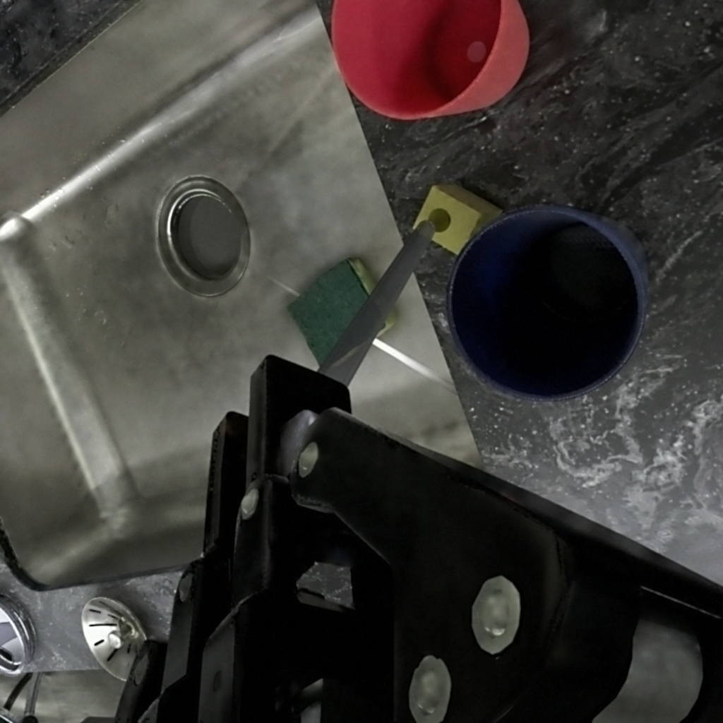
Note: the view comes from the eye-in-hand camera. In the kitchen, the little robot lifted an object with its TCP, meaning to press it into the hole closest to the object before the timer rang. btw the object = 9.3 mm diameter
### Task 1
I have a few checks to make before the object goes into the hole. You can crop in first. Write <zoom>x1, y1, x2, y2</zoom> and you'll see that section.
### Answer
<zoom>370, 190, 470, 290</zoom>
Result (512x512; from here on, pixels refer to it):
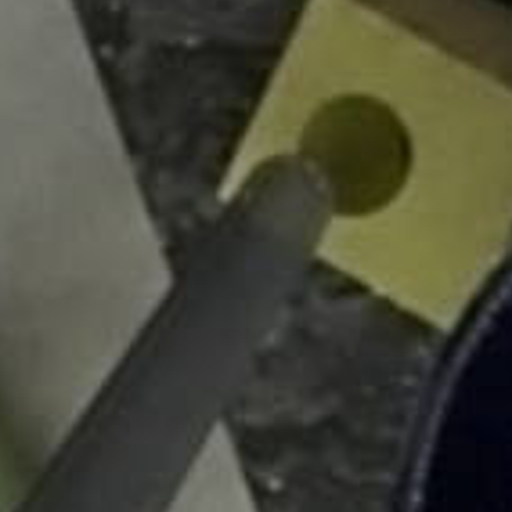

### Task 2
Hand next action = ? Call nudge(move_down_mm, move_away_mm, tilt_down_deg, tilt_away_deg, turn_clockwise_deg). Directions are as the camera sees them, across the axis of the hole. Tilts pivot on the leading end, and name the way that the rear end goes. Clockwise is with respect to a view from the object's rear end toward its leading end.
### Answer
nudge(-3.2, -3.5, -11, 12, 0)
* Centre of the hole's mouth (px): [353, 155]
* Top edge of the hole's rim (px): [345, 93]
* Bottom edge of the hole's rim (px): [362, 217]
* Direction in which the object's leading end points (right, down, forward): [0.23, -0.40, 0.89]
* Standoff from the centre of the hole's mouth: 10.3 mm
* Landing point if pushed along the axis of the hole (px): [326, 193]
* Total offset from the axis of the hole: 4.8 mm
